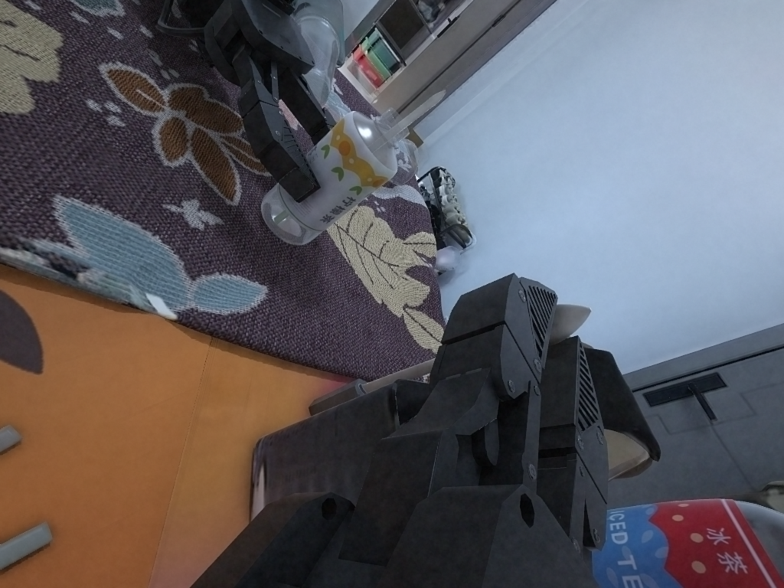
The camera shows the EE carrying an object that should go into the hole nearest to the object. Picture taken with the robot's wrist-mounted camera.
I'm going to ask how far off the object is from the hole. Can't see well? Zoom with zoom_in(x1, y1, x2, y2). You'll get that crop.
zoom_in(320, 320, 420, 420)
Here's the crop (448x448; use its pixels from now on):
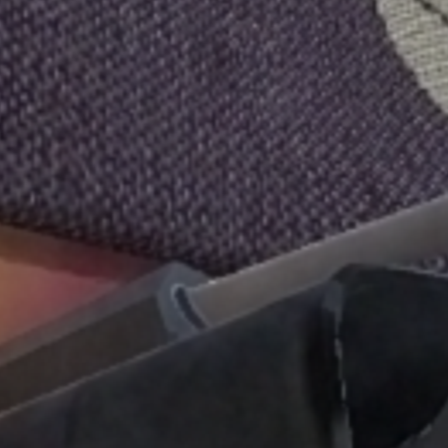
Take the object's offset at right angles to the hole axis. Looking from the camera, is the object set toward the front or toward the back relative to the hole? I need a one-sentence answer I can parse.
It is set toward the front.
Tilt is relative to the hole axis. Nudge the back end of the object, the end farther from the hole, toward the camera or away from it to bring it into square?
Away from it
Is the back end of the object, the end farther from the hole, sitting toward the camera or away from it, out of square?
Toward the camera
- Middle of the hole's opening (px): [194, 313]
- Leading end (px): [201, 311]
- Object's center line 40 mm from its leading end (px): [386, 245]
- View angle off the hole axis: 50 deg
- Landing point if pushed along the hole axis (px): [175, 322]
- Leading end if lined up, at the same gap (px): [220, 301]
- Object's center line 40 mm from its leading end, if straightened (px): [390, 227]
